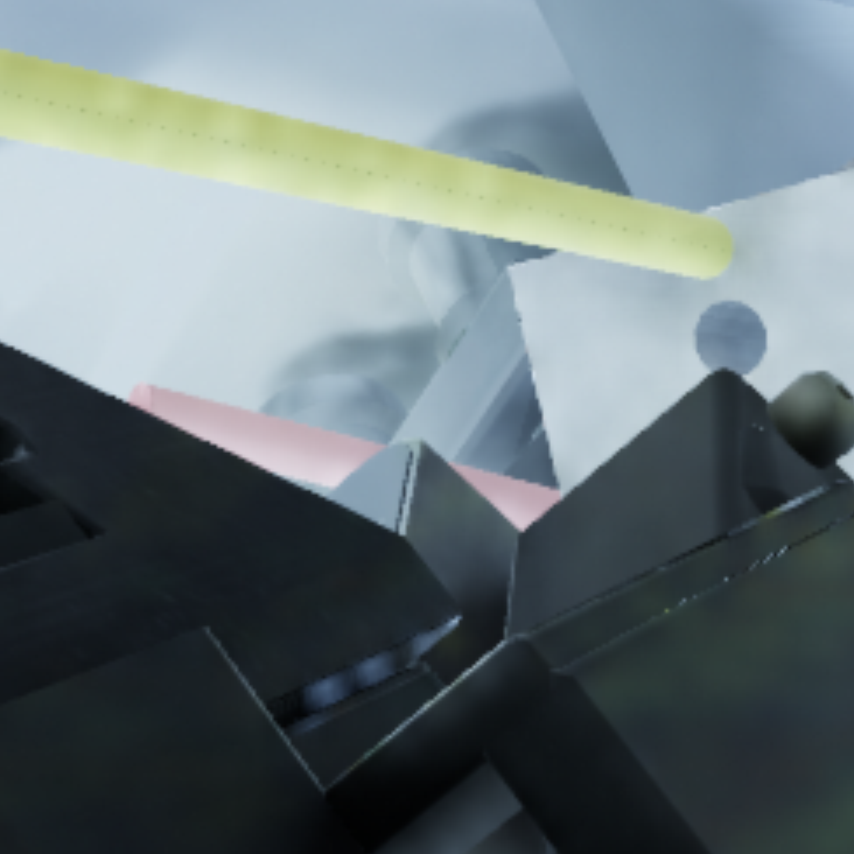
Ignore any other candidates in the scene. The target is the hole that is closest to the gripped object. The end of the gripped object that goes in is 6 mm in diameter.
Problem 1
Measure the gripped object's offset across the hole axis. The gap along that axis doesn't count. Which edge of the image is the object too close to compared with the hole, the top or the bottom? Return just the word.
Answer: top

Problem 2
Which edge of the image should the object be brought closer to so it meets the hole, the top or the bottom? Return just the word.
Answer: bottom

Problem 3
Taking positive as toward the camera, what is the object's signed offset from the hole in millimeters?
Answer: -2 mm

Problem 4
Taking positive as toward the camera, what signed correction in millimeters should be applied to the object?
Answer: +2 mm

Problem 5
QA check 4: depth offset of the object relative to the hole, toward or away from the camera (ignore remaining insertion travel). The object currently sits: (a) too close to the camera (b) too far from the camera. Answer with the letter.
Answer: b
